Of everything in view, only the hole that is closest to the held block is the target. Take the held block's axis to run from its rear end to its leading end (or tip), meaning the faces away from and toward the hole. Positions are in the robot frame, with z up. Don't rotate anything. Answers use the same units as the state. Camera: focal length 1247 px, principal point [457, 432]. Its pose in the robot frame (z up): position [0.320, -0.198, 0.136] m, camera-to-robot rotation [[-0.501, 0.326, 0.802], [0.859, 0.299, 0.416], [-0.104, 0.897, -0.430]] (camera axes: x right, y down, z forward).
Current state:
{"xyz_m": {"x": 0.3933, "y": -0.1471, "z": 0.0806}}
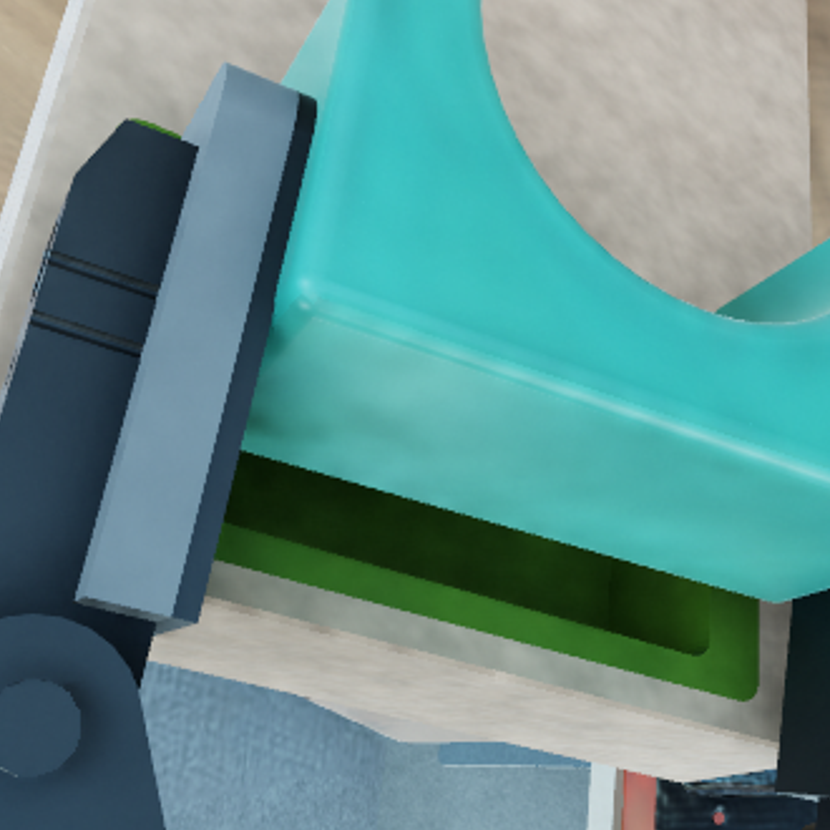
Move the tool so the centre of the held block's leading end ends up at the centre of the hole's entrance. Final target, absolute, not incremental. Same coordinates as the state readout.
{"x": 0.3991, "y": -0.1502, "z": 0.0842}
